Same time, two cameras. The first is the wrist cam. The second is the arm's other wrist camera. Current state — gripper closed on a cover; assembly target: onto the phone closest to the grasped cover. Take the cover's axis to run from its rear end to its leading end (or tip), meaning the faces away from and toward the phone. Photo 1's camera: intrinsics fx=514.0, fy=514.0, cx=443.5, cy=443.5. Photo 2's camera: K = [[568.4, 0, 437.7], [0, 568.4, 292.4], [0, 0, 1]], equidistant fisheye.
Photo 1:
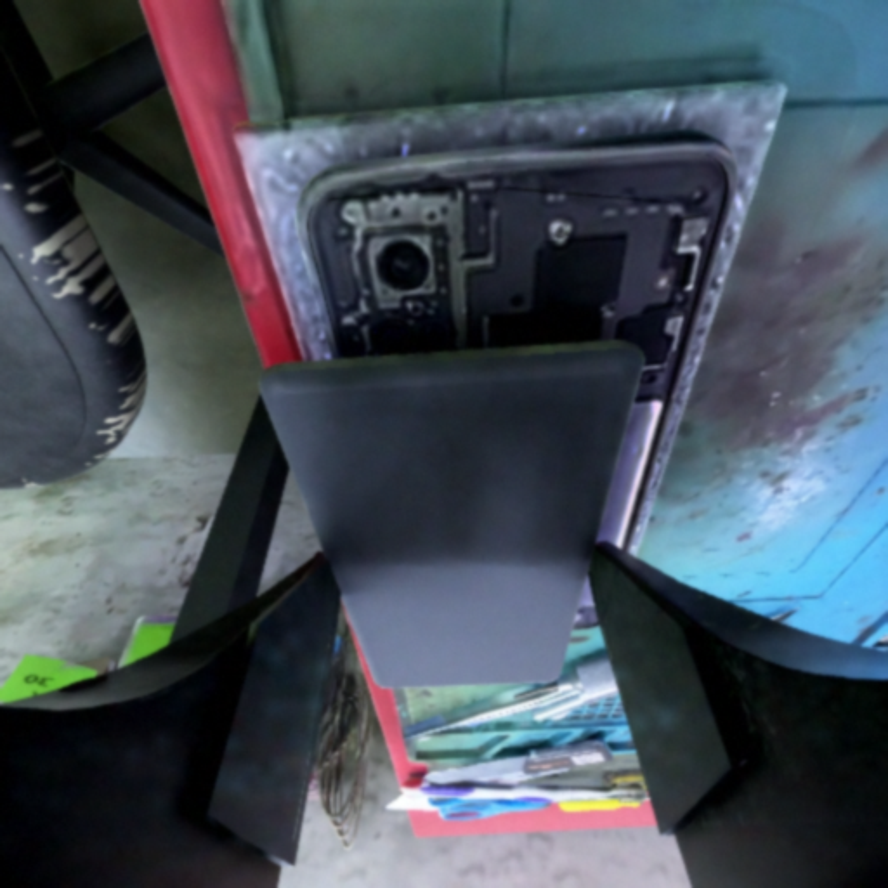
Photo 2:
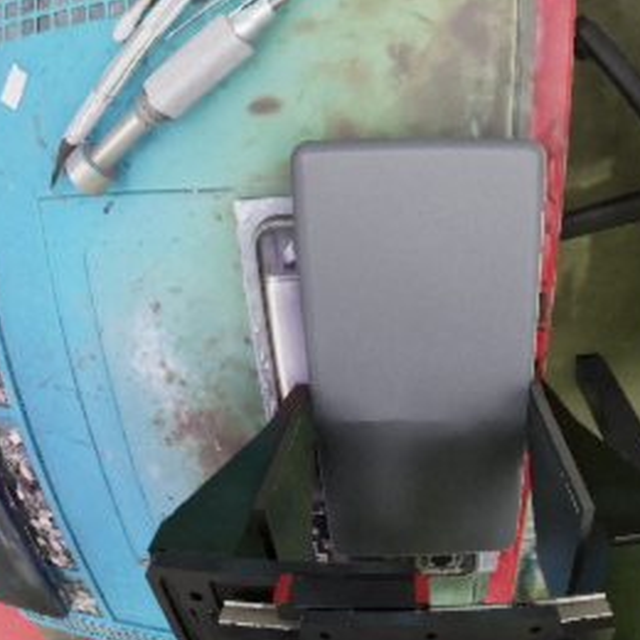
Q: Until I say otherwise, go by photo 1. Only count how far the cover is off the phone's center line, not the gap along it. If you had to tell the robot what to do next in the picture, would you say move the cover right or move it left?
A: I'd say move it right.
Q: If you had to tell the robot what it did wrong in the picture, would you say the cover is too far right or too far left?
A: I'd say it's too far left.
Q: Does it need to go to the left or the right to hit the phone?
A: right
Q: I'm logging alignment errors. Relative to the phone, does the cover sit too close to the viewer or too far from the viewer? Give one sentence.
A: It sits too far from the viewer.
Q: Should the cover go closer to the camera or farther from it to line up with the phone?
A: Closer
